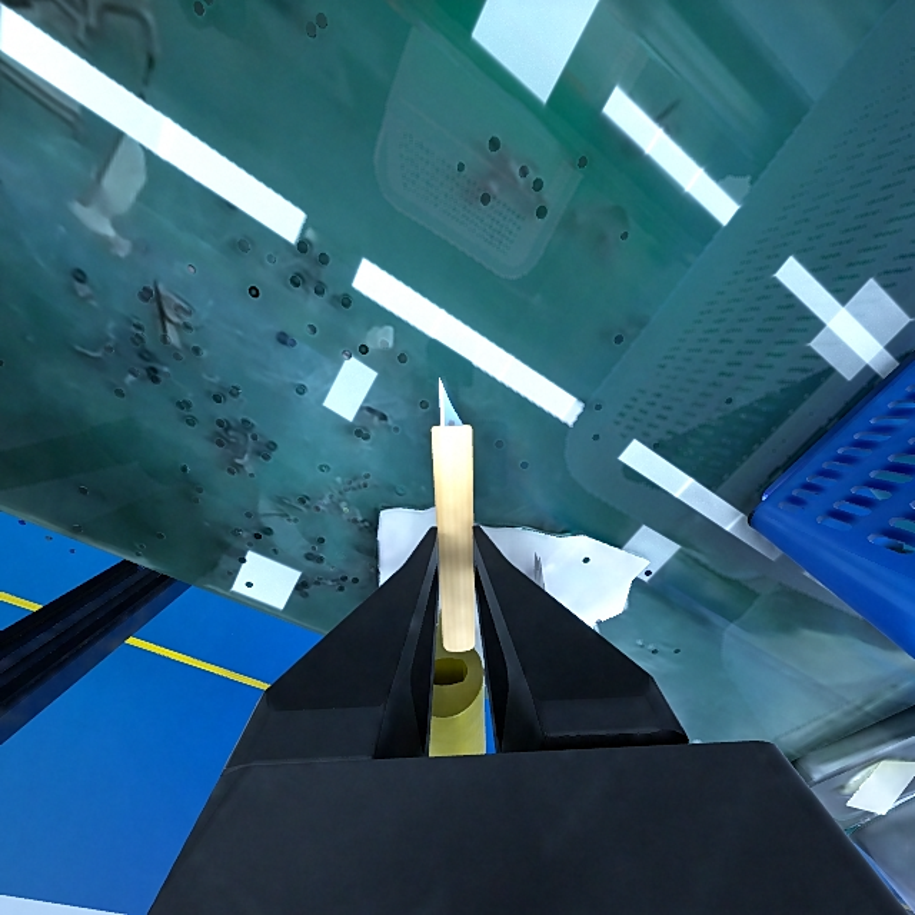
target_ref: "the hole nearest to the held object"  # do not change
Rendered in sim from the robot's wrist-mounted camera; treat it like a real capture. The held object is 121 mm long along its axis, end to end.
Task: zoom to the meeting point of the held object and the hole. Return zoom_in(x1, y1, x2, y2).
zoom_in(370, 540, 560, 730)
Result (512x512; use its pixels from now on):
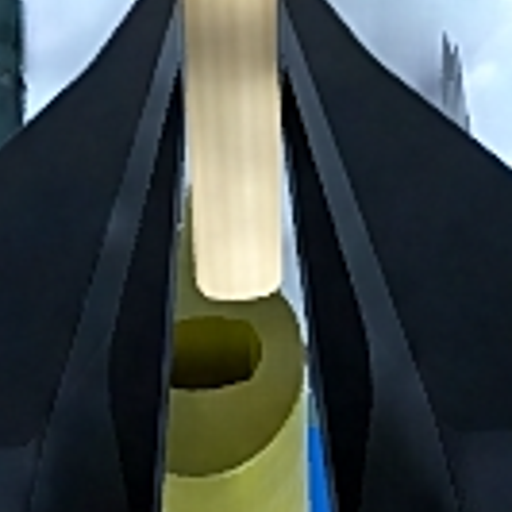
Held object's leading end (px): (239, 285)
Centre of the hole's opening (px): (202, 352)
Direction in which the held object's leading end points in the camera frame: [0.03, 0.97, 0.23]
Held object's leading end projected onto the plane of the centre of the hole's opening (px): (242, 332)
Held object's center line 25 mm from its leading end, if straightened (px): (232, 174)
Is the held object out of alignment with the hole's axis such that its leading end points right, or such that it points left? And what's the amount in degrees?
2° left
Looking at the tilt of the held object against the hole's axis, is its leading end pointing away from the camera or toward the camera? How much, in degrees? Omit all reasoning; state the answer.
5° toward
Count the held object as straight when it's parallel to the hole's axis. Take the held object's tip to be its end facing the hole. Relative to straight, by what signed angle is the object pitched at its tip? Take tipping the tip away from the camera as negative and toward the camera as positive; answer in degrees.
+5°
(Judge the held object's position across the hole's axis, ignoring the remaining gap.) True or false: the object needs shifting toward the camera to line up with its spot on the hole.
True
